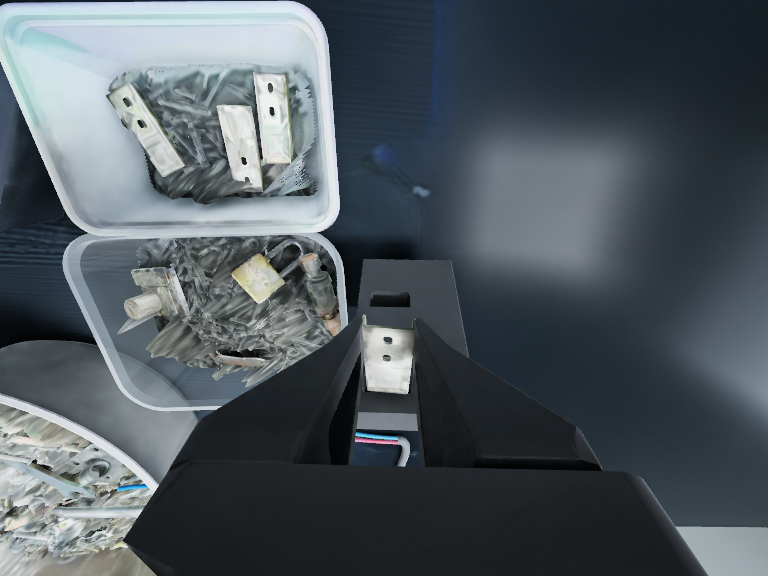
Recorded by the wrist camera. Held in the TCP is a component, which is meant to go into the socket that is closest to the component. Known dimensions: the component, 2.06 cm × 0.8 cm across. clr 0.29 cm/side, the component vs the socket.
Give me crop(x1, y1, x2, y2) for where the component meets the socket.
crop(290, 280, 460, 450)
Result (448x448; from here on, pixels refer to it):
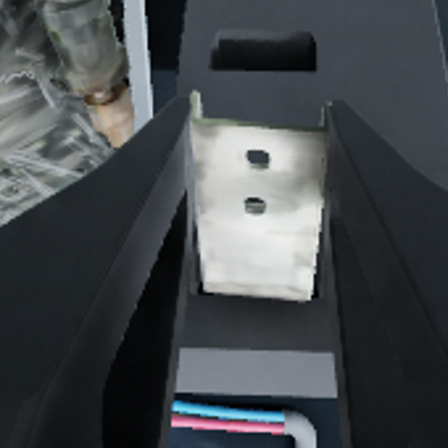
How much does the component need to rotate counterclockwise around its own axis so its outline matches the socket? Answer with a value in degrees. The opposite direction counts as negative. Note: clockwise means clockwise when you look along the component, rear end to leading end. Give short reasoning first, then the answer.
Across its leading end, its midline runs from (205, 273) to (311, 282)
Matched to the socket, that would run from (205, 276) to (311, 279)
So it's rolled about 4° clockwise
So: 4
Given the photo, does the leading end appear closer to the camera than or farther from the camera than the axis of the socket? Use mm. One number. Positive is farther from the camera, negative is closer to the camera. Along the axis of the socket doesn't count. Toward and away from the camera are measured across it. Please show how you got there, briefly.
Leading end at (258, 277), socket at (257, 262)
Gap along the axis ≈ 2.8 mm
Pushed straight in, it lands at (258, 284)
Its miss has a component of 21.7 px closer to the camera
Scale that way ≈ 4.71 px/mm
Offset = 21.7 / 4.71 = 4.6 mm
So: -4.6
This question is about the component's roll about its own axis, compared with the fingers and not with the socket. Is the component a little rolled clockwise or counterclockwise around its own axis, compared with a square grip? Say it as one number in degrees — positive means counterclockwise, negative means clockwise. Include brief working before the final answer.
Across its leading end, its midline runs from (205, 273) to (311, 282)
Square in the fingers, that would run from (205, 276) to (311, 278)
So it's rolled about 4° clockwise
So: -4
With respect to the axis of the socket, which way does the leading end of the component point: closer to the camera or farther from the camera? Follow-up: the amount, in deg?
farther, 1 degree
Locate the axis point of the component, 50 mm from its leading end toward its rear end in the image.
(260, 125)
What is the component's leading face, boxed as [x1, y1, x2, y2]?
[203, 254, 312, 302]
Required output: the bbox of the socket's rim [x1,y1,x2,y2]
[190, 230, 324, 297]
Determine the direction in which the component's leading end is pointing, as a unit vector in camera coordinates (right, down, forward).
[0.00, 0.68, 0.73]
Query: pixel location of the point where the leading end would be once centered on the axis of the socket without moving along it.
(257, 255)
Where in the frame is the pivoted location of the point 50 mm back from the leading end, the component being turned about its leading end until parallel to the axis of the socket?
(259, 118)
